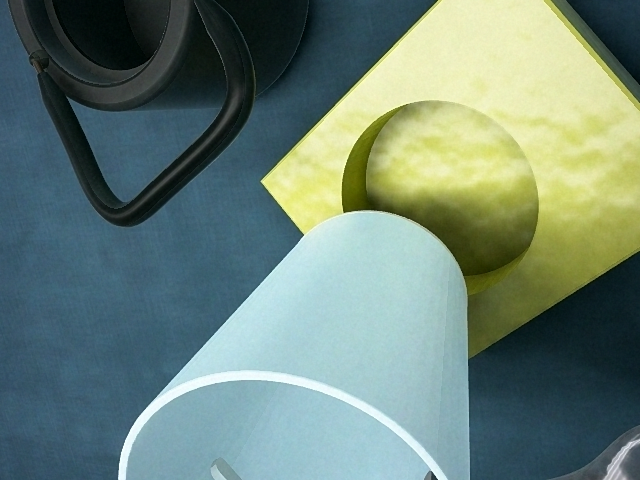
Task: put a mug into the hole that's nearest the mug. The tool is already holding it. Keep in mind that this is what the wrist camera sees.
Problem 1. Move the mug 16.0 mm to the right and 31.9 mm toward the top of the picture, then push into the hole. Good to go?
No. Tilt the mug's back end 12° to the left and 5° toward the top of the picture, pivoting on its leading end. Then make that move, and guide it straight in.
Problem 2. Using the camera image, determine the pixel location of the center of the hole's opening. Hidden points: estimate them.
[434, 202]
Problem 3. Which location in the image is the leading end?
[373, 296]
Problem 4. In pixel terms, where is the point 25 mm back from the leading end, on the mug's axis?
[359, 333]
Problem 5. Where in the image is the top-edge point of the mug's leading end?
[374, 209]
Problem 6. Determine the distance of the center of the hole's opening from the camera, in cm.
23.7 cm
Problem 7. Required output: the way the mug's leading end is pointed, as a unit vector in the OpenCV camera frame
[0.24, -0.39, 0.89]
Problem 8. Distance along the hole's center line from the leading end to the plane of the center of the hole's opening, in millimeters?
11.4 mm
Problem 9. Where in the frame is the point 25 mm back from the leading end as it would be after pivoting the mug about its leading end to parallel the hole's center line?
[343, 324]
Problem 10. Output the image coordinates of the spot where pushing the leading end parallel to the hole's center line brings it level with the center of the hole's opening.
[385, 284]
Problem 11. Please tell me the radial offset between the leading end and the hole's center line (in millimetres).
35.7
